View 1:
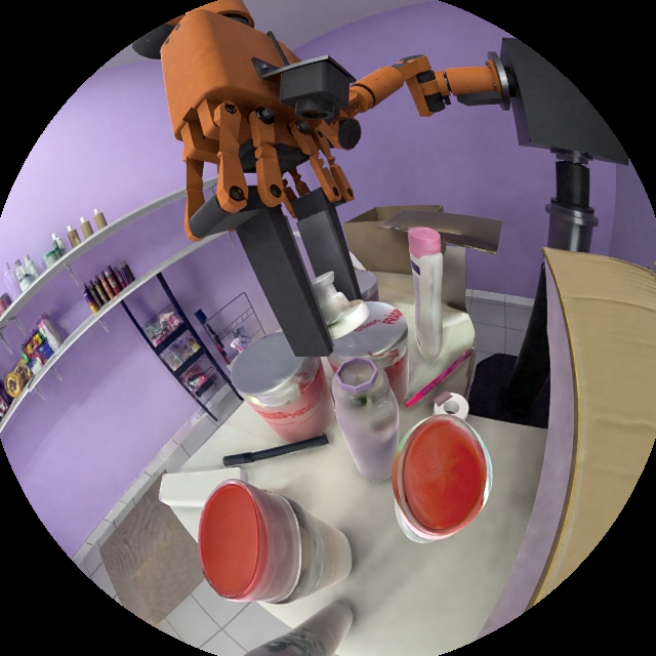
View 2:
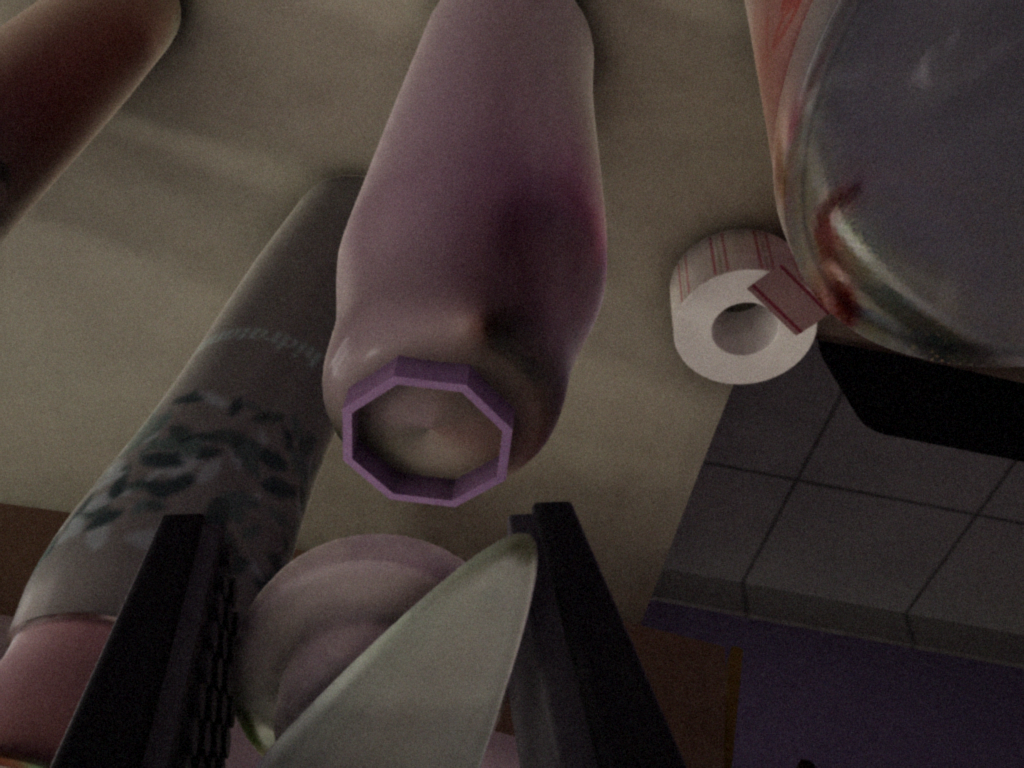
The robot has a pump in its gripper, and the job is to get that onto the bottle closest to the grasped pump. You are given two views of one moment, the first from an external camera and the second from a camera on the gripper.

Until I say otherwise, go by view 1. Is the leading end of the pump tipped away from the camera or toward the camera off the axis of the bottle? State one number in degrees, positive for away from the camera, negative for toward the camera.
-19

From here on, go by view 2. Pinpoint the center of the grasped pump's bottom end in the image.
(379, 649)

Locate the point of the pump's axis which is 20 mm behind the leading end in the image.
(369, 762)

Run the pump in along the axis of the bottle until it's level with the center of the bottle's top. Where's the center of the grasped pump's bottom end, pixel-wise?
(425, 445)

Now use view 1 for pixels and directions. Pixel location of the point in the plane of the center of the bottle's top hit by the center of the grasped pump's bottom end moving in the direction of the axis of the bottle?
(355, 371)

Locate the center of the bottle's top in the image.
(356, 371)

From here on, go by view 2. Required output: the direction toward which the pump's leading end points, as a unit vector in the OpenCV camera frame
[-0.09, -0.29, 0.95]

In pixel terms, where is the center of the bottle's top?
(426, 446)

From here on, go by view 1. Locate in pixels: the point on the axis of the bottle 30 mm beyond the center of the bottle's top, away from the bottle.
(346, 334)

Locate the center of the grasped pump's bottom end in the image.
(343, 326)

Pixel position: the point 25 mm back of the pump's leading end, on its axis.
(319, 284)

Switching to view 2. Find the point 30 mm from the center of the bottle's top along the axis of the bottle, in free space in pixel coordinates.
(389, 612)

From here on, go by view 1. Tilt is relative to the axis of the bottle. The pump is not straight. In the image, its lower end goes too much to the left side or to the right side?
right

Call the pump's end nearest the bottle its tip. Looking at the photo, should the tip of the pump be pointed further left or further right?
It should be pointed further left.

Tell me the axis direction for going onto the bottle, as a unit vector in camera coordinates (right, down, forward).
[0.25, 0.78, 0.57]
